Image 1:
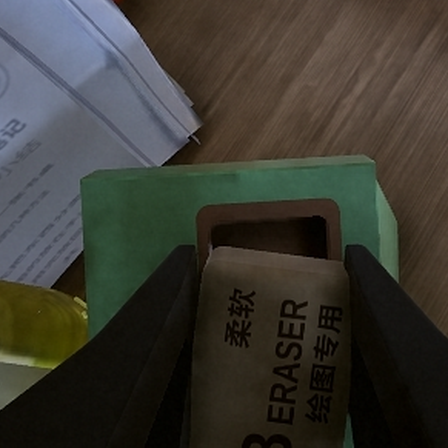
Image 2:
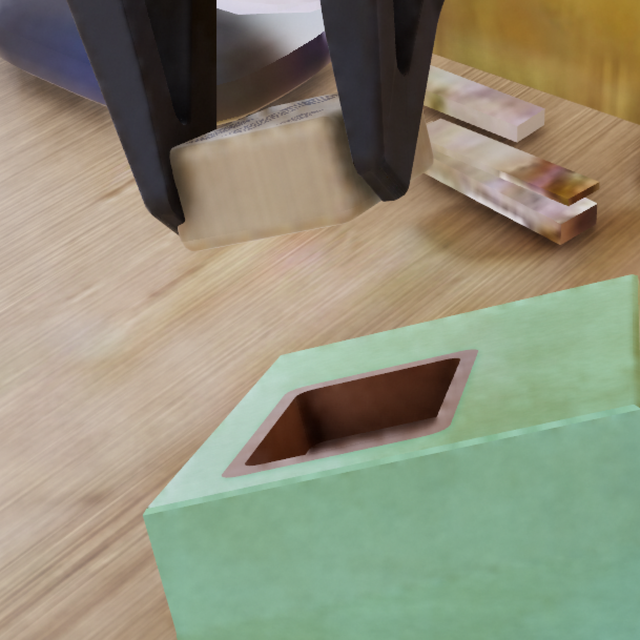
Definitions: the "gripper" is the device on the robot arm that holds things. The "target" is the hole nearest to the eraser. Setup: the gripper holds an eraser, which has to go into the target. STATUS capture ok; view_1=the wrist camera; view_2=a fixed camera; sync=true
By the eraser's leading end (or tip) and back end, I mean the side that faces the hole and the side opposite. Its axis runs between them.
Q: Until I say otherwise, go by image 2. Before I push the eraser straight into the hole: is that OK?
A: Not yet. Tilt the eraser's back end 2° farther from the camera, pivoting on its leading end. Turn it 10° counterclockwise, as seen from its back end. Move the eraser 1.5 mm left and 0.9 mm farther from the camera. Then slide it straight in.
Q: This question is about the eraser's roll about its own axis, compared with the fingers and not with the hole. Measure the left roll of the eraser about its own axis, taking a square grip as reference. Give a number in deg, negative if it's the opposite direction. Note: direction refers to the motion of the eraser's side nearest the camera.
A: 8
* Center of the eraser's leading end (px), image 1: [268, 365]
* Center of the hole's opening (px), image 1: [273, 312]
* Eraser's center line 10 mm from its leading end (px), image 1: [268, 389]
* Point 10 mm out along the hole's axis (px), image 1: [274, 329]
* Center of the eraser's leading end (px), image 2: [316, 209]
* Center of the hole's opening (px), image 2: [359, 408]
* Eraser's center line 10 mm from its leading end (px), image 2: [299, 138]
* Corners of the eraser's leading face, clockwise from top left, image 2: [178, 256], [285, 196], [440, 166], [354, 224]
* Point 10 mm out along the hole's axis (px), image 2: [340, 339]
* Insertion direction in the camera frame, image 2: [0.26, 0.96, 0.11]
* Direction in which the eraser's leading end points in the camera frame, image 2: [0.24, 0.96, 0.15]
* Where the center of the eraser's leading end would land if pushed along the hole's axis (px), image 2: [369, 406]
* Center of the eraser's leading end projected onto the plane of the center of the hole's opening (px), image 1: [265, 310]
